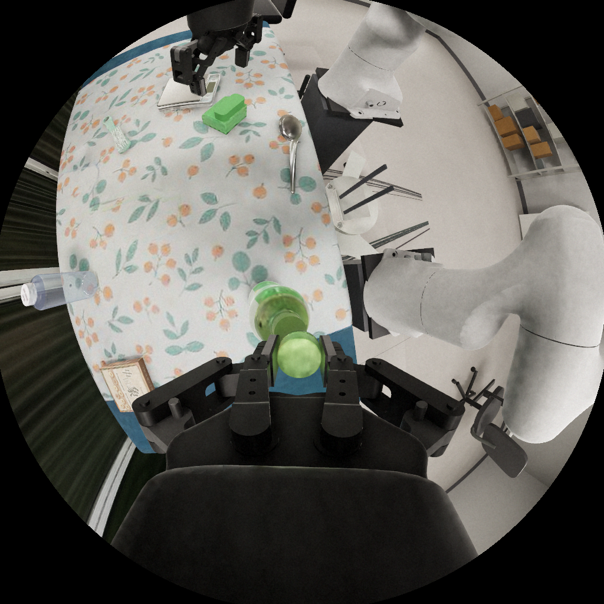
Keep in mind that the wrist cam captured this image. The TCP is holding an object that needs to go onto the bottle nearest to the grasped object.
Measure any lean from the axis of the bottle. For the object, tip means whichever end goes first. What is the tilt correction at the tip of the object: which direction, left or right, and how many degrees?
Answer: Left, 14°

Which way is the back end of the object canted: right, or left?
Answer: It's canted left.

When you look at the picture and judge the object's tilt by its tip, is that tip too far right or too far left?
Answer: The tip is too far right.

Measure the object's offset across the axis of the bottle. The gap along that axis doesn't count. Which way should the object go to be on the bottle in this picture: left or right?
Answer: left

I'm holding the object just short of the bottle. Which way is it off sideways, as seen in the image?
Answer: Right.

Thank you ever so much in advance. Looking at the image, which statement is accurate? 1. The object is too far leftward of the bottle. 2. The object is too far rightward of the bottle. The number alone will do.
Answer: 2

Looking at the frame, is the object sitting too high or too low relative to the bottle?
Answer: Too low

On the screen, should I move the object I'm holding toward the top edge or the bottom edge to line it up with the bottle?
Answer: top
